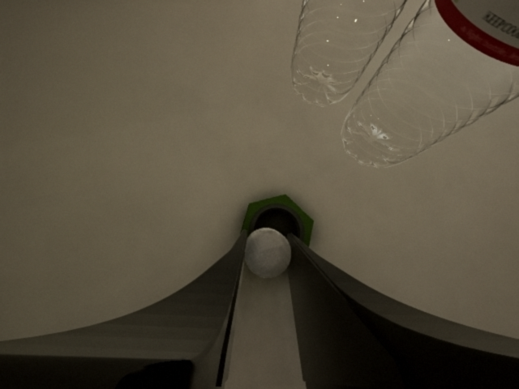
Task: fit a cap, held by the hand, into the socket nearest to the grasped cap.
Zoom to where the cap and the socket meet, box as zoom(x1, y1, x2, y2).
zoom(160, 160, 330, 330)
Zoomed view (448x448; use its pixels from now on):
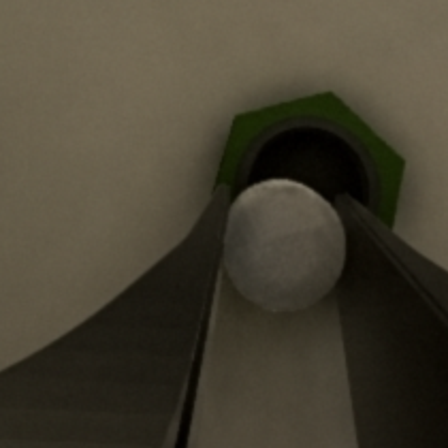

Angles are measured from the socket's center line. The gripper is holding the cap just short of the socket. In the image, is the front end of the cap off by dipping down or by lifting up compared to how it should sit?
up

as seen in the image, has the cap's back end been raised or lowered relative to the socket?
it's been lowered.

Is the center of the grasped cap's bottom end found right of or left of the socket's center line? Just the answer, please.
left

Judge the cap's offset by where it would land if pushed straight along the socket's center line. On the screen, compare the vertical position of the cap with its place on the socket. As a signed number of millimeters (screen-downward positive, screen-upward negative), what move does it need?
-13.1 mm

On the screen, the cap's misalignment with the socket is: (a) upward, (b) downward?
(b) downward
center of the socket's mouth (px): (307, 187)
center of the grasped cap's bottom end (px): (279, 236)
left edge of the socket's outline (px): (246, 187)
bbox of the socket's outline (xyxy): [246, 126, 369, 251]
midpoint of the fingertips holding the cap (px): (277, 199)
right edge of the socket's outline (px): (369, 187)

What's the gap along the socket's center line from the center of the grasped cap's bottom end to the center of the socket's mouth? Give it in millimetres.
Hard to tell when looking along the axis: probably 0 to 12 mm. A look from the side would help.
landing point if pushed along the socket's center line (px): (277, 236)
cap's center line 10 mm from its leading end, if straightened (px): (281, 236)
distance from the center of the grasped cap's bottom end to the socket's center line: 15.7 mm
